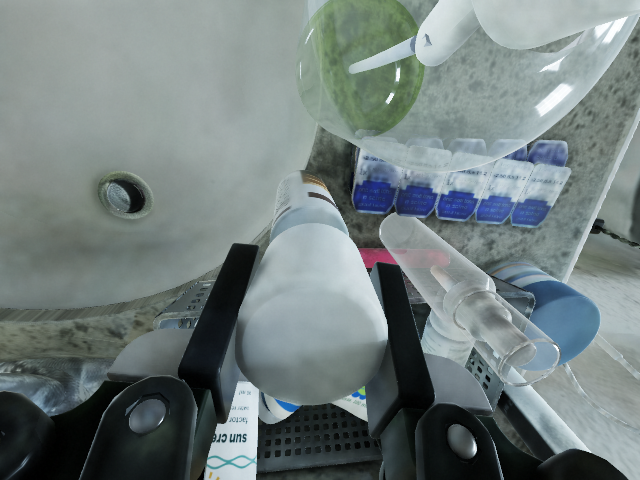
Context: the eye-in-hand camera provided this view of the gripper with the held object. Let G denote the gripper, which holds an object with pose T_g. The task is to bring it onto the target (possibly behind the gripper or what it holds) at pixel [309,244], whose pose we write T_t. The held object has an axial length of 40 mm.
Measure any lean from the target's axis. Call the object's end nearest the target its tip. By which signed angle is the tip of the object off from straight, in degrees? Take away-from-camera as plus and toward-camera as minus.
+7°
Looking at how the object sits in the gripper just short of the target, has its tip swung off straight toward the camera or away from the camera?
Its tip has swung 7° away from the camera.
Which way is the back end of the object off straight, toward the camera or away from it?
Toward the camera, by 7°.
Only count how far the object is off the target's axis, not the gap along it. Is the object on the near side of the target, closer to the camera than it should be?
Yes
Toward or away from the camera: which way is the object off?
Toward the camera
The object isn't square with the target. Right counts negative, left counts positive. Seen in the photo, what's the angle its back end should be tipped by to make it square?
-4°
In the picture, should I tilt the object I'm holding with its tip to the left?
Yes
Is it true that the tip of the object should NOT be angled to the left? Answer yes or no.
no
